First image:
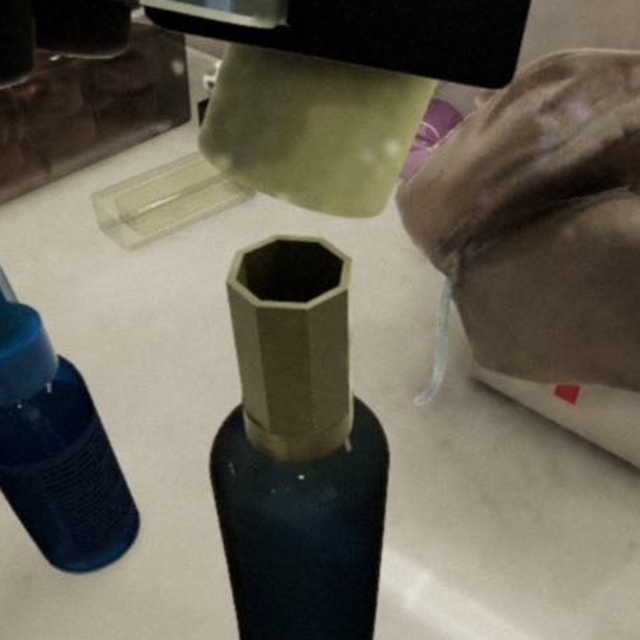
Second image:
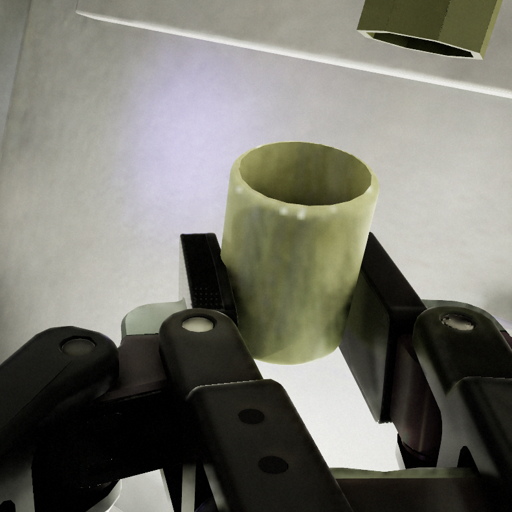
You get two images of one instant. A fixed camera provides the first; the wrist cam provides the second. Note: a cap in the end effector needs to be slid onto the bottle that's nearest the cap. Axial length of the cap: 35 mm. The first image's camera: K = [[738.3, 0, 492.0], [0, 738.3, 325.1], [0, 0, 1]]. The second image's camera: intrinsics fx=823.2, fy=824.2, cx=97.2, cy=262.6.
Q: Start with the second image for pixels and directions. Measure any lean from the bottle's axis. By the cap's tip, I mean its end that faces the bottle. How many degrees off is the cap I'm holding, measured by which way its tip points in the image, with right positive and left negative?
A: -6°
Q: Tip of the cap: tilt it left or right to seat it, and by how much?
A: Right by 6°
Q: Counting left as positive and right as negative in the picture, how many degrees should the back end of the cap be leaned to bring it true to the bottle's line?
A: 6°
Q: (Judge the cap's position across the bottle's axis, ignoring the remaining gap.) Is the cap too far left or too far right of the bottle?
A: left
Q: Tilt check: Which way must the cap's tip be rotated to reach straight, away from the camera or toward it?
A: The tip must be rotated 26° away from the camera.
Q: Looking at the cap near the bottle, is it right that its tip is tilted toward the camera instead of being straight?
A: Yes
